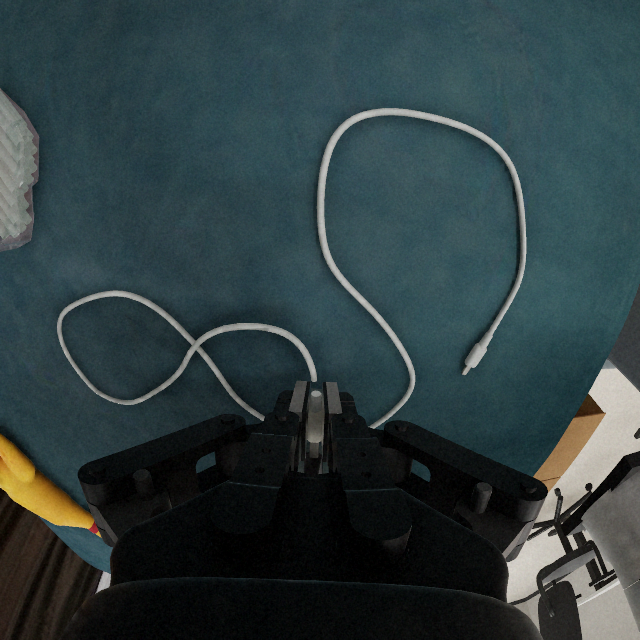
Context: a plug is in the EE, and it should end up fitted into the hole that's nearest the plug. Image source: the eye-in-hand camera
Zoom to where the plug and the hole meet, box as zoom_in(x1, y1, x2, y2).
zoom_in(250, 390, 390, 530)
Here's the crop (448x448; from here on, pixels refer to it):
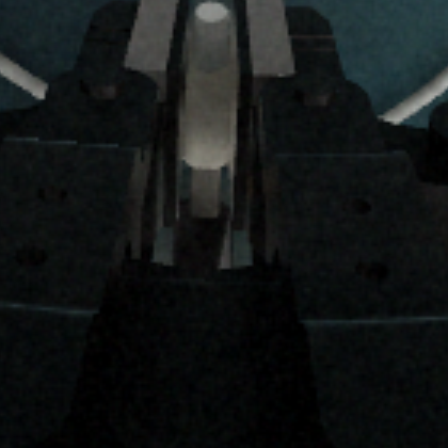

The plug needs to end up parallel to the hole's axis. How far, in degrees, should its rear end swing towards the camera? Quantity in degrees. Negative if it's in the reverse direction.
-0.9

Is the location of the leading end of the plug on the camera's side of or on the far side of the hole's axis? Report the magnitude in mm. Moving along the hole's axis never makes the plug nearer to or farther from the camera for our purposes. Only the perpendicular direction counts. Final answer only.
10 mm to the far side

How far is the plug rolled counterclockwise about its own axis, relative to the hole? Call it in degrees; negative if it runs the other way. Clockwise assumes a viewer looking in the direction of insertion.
-1.2

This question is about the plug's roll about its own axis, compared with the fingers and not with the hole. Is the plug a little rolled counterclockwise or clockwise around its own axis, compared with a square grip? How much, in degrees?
0.3 deg clockwise

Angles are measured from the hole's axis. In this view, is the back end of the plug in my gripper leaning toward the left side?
Yes

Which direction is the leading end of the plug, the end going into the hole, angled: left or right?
right
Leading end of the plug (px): (205, 186)
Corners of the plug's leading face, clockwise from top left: (192, 157), (220, 158), (218, 217), (189, 215)
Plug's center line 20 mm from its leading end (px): (208, 99)
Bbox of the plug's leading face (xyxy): [189, 157, 220, 217]
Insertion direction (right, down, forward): [-0.11, 0.88, 0.47]
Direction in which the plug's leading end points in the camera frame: [-0.03, 0.88, 0.48]
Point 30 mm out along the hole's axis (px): (223, 109)
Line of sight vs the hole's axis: 36.7 deg
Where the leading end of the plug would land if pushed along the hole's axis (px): (203, 195)
